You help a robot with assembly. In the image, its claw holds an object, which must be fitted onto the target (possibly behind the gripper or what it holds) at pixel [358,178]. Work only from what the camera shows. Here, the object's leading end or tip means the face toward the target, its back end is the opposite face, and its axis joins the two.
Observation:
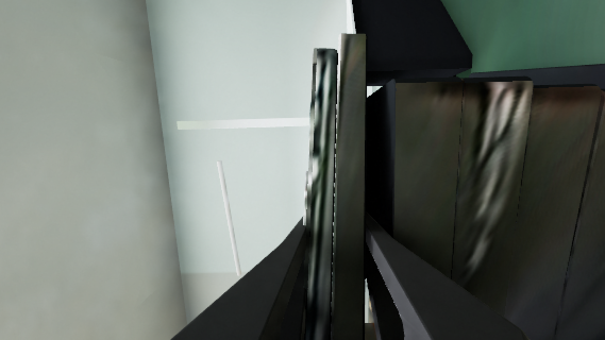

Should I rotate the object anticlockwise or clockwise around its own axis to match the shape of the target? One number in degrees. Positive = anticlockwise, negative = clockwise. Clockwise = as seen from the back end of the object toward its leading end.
-15
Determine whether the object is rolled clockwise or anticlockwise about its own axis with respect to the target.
Anticlockwise
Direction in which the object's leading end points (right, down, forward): [1.00, 0.03, 0.00]
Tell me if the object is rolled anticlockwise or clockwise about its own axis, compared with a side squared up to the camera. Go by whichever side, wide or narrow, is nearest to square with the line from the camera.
Clockwise
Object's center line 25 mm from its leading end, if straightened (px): (323, 181)
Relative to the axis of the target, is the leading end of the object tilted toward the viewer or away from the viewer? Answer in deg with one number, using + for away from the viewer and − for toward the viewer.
1
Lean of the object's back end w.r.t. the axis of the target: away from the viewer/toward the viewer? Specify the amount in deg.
Toward, 1 degree
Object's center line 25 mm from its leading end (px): (323, 179)
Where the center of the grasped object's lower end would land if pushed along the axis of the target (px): (359, 180)
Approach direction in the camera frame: [1.00, -0.03, -0.01]
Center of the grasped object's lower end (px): (346, 180)
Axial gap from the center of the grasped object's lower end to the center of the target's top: 0.0130 m
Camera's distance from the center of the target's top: 21.4 cm
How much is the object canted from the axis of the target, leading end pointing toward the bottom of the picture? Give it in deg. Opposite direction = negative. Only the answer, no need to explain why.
3
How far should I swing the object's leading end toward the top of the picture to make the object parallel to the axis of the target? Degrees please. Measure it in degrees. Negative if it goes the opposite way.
3
